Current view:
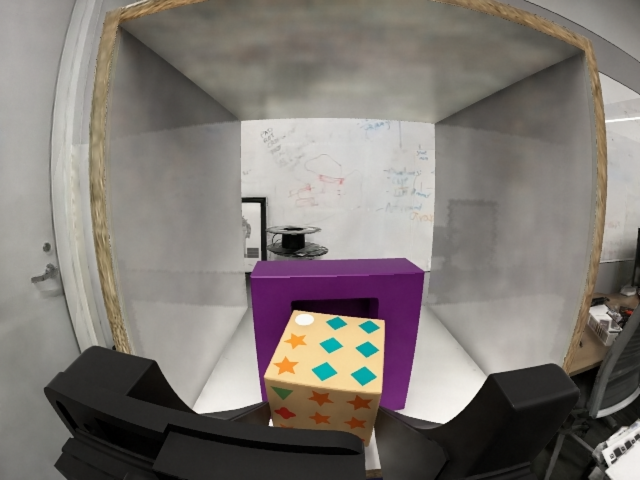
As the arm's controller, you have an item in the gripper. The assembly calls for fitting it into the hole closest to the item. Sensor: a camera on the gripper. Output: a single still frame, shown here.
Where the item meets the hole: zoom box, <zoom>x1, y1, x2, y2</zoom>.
<zoom>230, 240, 420, 430</zoom>
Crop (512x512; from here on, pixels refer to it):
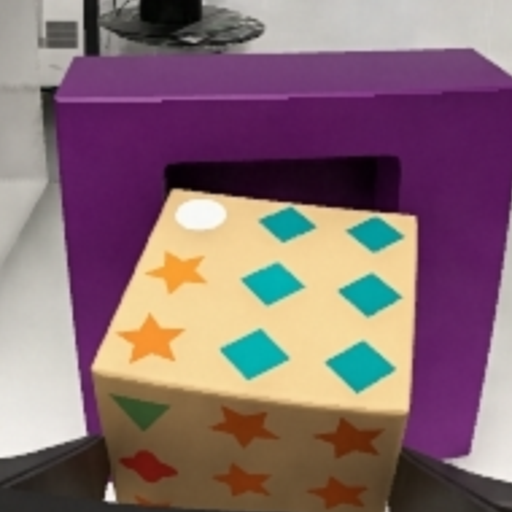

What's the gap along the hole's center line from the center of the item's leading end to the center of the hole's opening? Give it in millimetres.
13 mm

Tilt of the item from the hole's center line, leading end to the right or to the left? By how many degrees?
right, 18 deg

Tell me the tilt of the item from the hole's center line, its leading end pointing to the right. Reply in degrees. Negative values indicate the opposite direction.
18

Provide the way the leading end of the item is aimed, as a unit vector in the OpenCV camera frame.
[0.19, -0.38, 0.90]

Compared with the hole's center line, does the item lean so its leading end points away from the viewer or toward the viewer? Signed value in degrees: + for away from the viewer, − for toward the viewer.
-9

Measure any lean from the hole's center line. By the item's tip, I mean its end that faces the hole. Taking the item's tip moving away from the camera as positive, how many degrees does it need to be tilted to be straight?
9°

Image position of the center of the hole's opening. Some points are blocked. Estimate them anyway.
(282, 265)

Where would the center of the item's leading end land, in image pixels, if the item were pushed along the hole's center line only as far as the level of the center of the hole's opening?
(281, 263)

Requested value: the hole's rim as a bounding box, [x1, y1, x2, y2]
[161, 153, 402, 361]

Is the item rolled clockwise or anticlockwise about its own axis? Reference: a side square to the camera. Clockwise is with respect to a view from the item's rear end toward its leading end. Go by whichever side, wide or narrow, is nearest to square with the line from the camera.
anticlockwise

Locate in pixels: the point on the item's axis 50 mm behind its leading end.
(252, 449)
